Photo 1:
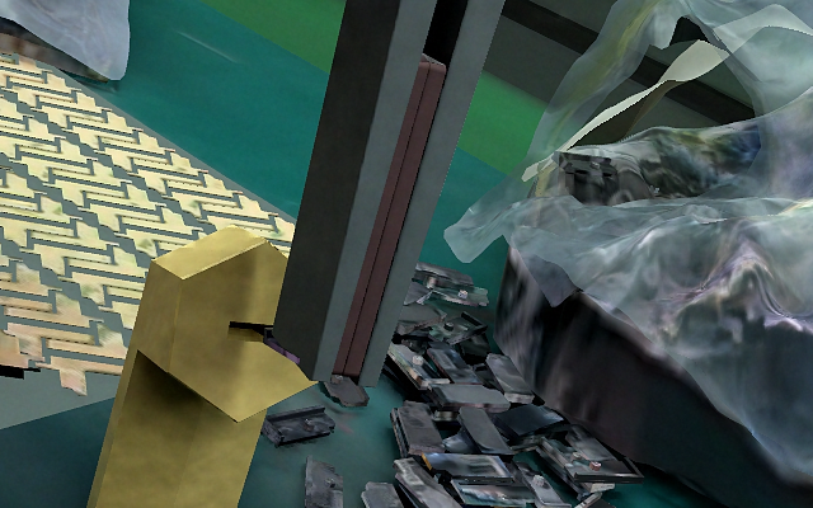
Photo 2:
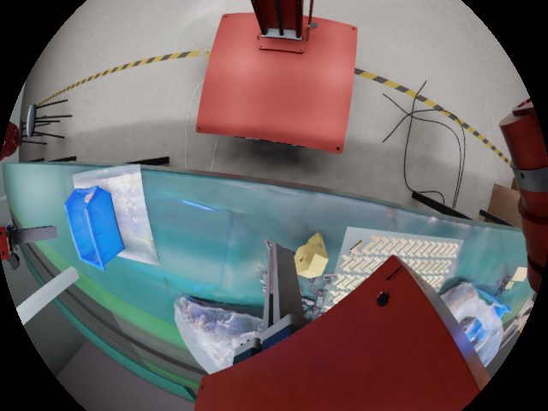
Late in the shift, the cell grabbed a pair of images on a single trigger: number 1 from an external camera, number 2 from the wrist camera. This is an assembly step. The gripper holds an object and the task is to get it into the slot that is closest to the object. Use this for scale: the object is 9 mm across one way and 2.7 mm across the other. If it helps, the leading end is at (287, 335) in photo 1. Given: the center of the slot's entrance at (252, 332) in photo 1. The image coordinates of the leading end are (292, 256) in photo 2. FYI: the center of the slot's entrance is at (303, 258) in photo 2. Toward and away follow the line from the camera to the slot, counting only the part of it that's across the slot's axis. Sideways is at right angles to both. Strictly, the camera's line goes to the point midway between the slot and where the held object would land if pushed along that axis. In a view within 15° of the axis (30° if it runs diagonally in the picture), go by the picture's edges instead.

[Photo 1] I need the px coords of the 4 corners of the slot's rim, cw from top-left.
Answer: (229, 321), (278, 325), (275, 343), (226, 339)
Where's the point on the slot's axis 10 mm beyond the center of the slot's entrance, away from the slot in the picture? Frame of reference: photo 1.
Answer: (271, 344)
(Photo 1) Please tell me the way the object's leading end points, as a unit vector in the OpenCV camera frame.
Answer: [-0.43, -0.16, 0.89]
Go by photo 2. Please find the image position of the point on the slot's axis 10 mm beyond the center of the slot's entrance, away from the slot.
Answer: (295, 255)
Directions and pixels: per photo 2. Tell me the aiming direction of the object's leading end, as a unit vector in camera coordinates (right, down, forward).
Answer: [0.80, 0.45, 0.40]
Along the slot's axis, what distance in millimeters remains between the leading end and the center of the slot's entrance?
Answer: 14.3 mm
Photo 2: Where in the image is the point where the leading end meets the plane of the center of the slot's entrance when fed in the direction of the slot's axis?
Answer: (303, 260)
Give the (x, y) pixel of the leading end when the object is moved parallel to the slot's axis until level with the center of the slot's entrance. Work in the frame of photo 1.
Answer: (258, 319)
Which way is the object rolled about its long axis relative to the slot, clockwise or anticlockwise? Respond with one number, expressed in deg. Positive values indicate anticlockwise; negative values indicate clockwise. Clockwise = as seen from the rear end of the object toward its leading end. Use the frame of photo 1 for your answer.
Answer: 4
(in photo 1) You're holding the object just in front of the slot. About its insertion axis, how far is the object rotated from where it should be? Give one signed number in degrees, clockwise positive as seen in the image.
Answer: -4°
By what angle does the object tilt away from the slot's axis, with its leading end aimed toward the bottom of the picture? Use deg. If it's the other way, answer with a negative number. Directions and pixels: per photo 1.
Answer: 0
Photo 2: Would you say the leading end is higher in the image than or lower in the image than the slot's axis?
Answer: Lower
